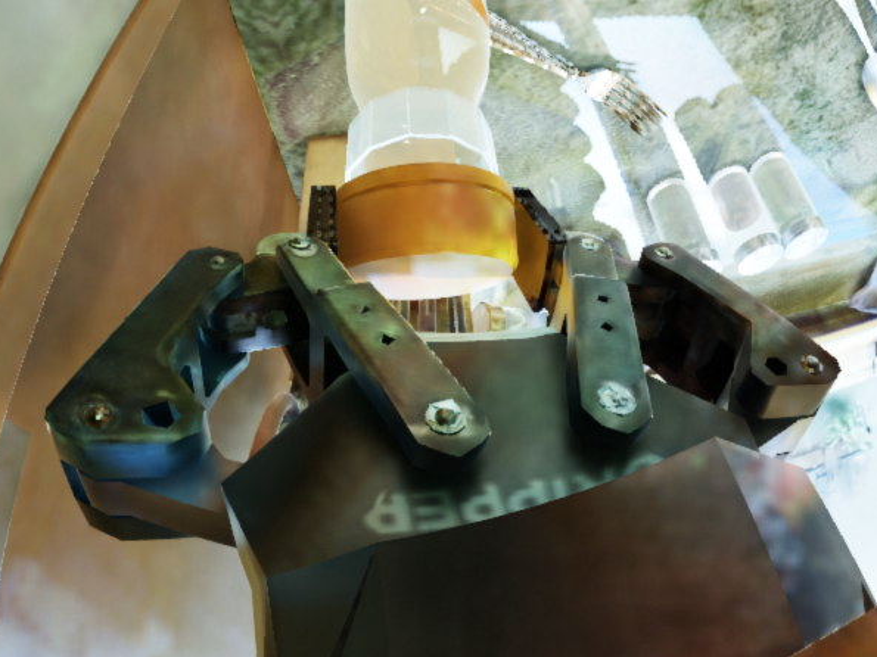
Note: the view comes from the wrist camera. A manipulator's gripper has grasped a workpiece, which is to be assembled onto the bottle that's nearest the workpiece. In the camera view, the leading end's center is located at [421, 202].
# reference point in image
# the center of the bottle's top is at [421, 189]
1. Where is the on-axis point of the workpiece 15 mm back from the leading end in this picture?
[423, 250]

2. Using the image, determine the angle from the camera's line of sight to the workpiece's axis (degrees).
67

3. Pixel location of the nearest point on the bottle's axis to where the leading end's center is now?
[422, 207]

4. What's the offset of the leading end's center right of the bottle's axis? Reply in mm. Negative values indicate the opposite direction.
-0.1

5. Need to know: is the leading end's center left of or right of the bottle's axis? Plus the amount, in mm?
0.1 mm left

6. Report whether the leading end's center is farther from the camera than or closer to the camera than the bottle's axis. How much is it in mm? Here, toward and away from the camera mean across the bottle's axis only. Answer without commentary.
2.5 mm closer

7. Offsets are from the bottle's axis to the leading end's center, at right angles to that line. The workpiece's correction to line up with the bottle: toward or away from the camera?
Away

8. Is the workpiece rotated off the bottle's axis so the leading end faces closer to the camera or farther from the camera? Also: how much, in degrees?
16° closer

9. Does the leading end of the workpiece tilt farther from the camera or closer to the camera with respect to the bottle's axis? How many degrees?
16° closer
